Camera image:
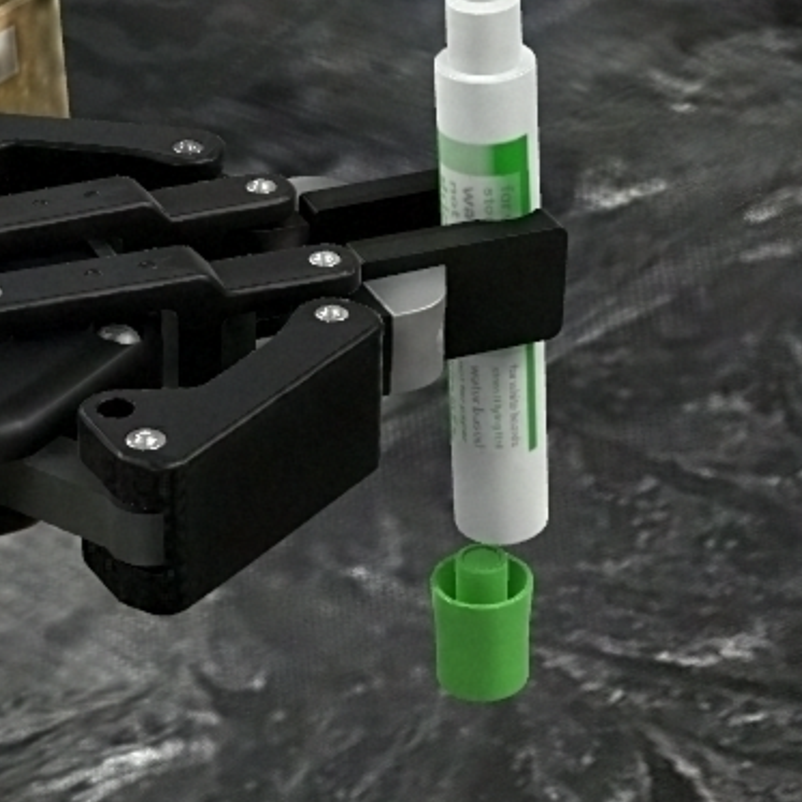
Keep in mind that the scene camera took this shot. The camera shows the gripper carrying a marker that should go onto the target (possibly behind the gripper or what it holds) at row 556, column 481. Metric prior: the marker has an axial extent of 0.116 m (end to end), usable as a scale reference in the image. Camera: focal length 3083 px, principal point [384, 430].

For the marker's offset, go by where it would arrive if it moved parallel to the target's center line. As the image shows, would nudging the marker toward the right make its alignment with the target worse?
Yes

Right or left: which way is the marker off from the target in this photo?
It's off to the right.
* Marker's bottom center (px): [501, 520]
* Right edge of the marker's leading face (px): [548, 519]
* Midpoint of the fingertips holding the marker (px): [527, 247]
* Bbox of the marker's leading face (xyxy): [455, 494, 548, 546]
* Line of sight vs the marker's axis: 56°
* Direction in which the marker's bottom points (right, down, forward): [0.05, 0.84, 0.54]
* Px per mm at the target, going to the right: 5.5

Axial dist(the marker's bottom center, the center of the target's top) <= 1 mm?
No
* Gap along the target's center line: 0.006 m
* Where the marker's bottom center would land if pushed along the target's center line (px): [502, 548]
